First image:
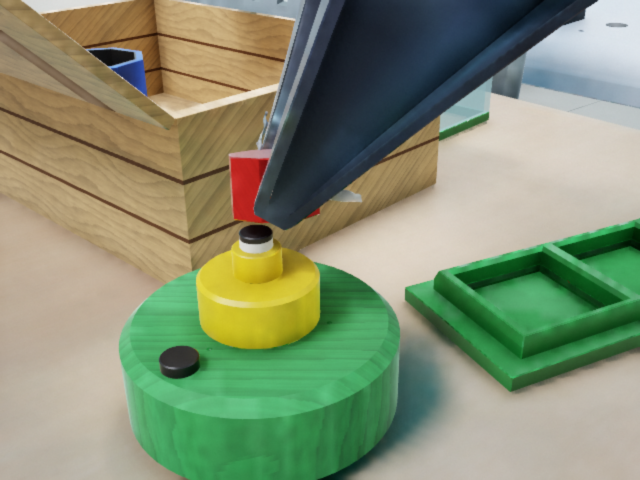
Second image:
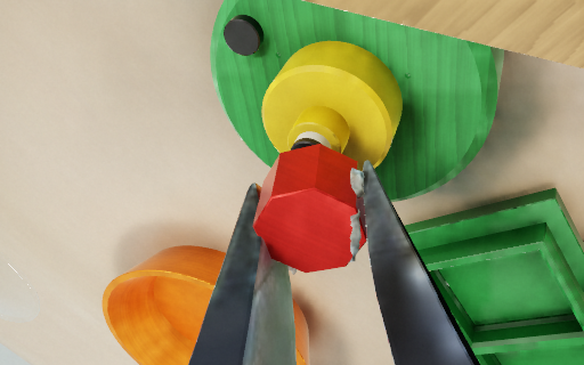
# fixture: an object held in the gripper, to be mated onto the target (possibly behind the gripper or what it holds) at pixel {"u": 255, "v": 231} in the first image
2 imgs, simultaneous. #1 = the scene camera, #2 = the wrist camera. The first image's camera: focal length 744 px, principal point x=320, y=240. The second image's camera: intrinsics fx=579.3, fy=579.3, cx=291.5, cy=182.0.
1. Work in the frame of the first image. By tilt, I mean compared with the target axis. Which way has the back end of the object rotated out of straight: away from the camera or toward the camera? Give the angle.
Away from the camera, 14°
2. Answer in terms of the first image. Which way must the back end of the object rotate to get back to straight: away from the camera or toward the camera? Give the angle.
Toward the camera, 14°
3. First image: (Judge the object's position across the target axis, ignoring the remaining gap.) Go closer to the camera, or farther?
Closer.
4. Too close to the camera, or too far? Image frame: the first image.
Too far.
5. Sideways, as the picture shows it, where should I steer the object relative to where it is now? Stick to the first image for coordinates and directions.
Further left
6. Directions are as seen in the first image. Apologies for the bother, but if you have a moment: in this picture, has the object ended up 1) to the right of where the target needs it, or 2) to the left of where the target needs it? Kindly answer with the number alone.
1
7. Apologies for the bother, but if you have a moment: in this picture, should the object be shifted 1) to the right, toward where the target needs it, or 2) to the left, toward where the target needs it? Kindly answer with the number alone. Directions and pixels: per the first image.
2
